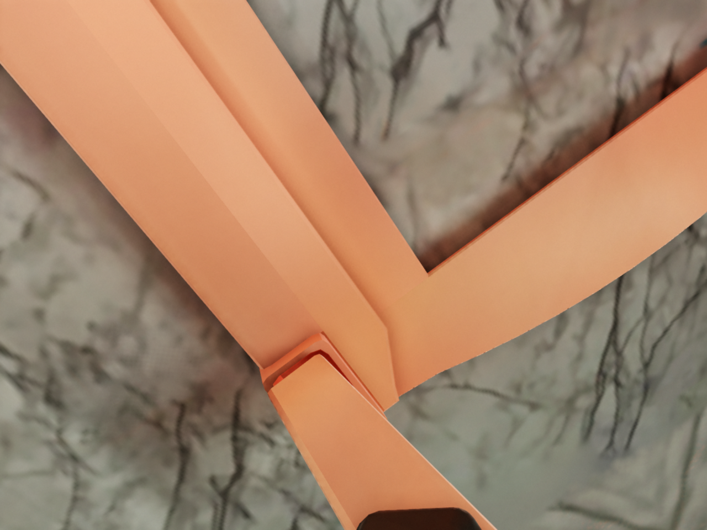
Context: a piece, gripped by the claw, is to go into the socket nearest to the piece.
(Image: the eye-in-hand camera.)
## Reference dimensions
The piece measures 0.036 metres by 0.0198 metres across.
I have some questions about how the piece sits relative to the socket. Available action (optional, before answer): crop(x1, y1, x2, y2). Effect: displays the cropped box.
crop(140, 200, 460, 520)
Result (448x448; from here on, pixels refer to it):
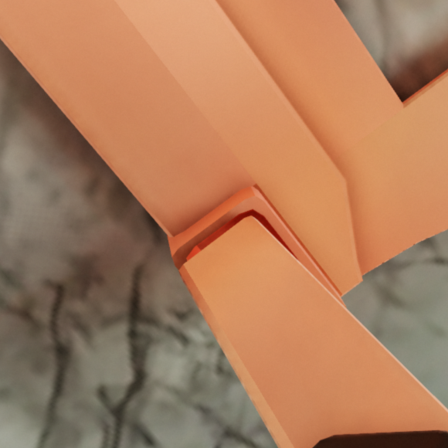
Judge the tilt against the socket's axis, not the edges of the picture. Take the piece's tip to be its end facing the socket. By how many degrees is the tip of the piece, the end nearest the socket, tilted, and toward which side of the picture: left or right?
7.3° to the left
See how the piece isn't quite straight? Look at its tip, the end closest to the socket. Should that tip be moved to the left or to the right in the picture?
Right
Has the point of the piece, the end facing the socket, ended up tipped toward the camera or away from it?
Away from it
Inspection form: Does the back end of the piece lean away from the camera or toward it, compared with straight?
The back end leans 5.2° toward the camera.
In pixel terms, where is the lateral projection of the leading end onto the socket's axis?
(271, 306)
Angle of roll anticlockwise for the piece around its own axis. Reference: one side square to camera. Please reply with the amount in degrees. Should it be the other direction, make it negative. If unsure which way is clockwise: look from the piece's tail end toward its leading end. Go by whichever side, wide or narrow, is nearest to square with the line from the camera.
-1.0
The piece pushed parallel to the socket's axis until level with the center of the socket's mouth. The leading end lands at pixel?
(252, 283)
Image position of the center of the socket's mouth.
(263, 287)
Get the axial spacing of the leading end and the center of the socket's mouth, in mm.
9.0
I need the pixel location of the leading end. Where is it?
(259, 303)
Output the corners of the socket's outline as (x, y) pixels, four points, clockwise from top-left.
(178, 257), (253, 202), (342, 314), (272, 366)
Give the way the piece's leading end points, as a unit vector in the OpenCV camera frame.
[-0.32, -0.14, 0.94]
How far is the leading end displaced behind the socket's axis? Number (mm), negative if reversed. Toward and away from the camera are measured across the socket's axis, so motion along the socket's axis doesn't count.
-1.9
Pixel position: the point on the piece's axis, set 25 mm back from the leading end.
(296, 352)
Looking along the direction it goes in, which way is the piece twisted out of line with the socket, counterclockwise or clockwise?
It's twisted 2.9° clockwise out of line.
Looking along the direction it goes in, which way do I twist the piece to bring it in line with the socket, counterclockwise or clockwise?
Twist it 2.9° counterclockwise.
